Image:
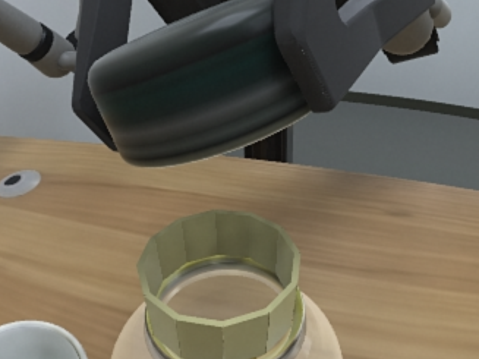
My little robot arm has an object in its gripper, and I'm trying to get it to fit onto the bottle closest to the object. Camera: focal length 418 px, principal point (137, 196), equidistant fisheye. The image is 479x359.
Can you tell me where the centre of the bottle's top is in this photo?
(219, 259)

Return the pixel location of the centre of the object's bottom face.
(226, 111)

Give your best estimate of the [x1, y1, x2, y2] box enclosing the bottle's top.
[138, 209, 300, 326]

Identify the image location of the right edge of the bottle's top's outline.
(301, 254)

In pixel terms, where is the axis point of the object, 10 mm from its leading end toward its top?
(205, 61)

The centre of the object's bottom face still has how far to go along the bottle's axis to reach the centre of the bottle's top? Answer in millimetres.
31.6 mm

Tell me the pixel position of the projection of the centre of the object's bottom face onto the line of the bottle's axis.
(208, 126)

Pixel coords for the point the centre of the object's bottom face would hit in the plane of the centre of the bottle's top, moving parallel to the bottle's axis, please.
(233, 241)

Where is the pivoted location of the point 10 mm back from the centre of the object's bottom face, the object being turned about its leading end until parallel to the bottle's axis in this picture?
(221, 59)

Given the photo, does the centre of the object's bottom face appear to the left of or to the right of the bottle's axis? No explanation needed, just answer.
right

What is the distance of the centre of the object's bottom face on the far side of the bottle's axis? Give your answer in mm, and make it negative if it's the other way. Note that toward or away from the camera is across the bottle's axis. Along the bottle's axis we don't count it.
5.7

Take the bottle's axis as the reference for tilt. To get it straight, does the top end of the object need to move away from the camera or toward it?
Toward

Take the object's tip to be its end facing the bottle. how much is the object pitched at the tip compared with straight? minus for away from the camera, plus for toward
+9°

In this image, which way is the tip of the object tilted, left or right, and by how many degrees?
Right, 16 degrees

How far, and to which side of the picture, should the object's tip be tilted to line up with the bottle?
16° to the left

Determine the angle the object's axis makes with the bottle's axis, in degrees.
18
